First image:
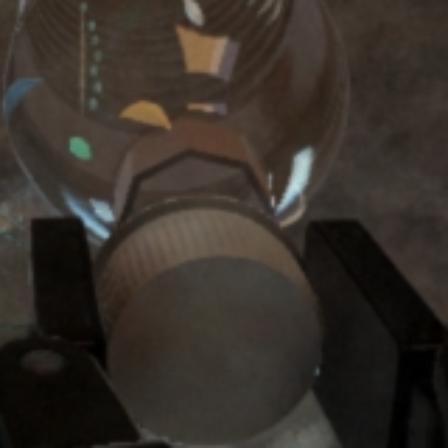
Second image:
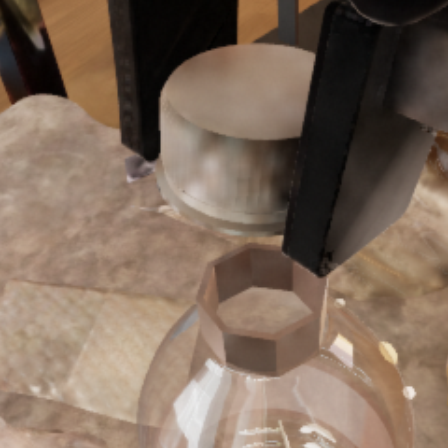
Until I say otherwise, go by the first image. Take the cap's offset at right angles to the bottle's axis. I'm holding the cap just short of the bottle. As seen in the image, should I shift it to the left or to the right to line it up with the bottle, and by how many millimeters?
To the right, 2 mm
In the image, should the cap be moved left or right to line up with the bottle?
Right
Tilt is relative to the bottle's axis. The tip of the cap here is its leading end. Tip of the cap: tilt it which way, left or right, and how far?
5.6° to the right
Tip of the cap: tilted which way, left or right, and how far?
5.6° to the left
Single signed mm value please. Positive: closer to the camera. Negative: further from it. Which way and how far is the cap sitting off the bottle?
2
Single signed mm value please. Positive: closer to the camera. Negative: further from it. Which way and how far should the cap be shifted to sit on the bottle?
-2
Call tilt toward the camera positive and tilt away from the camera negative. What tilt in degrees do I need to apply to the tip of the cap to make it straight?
+5.7°
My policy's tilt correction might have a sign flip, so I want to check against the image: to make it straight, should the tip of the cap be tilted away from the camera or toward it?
The tip should be tilted toward the camera.
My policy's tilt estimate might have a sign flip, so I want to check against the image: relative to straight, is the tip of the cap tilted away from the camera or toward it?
The tip is tilted away from the camera.
